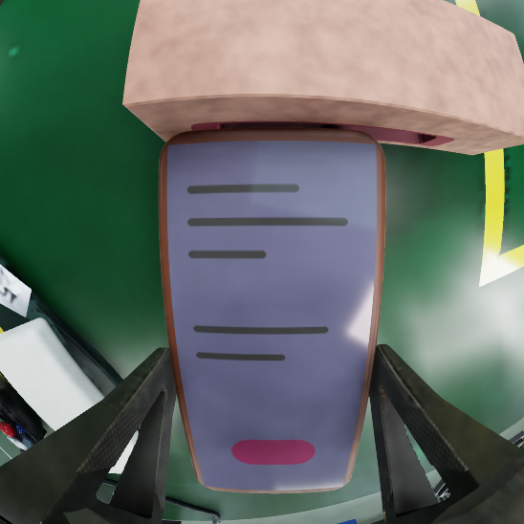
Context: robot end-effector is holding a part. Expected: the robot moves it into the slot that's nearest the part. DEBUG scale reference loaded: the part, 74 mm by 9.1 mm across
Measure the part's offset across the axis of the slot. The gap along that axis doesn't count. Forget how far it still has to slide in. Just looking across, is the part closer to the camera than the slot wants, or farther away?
closer

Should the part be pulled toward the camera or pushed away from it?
pushed

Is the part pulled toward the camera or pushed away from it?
pulled

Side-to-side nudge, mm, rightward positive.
21.1 mm

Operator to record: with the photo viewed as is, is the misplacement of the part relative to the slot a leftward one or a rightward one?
Leftward

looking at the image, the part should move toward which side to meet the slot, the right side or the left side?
the right side
